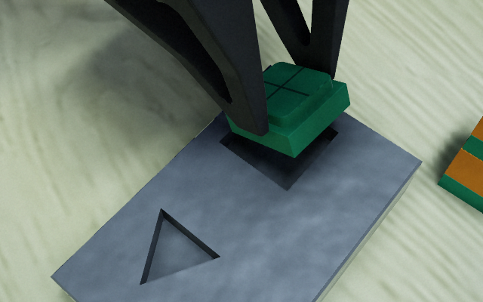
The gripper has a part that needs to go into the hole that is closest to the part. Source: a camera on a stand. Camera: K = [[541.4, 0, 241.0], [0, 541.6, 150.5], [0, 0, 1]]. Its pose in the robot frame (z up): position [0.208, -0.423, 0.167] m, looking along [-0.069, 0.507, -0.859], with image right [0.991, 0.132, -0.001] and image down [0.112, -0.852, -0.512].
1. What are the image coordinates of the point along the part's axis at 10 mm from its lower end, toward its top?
(283, 96)
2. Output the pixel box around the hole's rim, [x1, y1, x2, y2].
[218, 89, 338, 191]
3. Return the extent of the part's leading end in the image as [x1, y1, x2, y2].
[231, 84, 351, 158]
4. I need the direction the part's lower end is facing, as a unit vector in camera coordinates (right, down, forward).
[0.28, 0.73, 0.62]
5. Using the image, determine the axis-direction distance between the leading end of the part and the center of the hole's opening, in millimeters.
9
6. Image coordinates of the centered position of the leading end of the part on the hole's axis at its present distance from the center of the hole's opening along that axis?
(280, 123)
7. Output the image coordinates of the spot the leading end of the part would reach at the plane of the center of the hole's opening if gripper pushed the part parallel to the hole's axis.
(288, 132)
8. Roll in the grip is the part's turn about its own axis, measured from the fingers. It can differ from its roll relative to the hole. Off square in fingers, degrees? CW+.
-4°
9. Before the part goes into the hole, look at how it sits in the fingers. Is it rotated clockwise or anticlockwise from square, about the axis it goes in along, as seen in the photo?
It's rotated anticlockwise from square.
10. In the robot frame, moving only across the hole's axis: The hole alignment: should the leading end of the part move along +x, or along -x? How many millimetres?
3 mm -x
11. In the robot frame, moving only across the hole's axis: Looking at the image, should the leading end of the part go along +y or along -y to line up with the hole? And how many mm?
3 mm -y
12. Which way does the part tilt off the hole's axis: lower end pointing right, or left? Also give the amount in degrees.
19 degrees right
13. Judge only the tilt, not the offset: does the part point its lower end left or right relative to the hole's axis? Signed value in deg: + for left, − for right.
-19
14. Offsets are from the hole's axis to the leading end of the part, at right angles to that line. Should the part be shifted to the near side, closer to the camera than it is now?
Yes
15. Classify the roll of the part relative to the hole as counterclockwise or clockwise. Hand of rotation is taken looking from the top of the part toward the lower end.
Clockwise
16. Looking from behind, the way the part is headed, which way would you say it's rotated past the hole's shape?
Clockwise.
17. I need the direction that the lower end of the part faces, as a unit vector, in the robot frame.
[0.32, -0.28, -0.91]
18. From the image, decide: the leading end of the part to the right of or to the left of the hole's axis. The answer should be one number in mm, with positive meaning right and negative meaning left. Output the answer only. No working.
+3
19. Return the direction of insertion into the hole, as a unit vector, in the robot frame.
[0.00, 0.00, -1.00]
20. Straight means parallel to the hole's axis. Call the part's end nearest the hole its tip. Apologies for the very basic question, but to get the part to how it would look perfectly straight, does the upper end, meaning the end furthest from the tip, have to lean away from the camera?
No
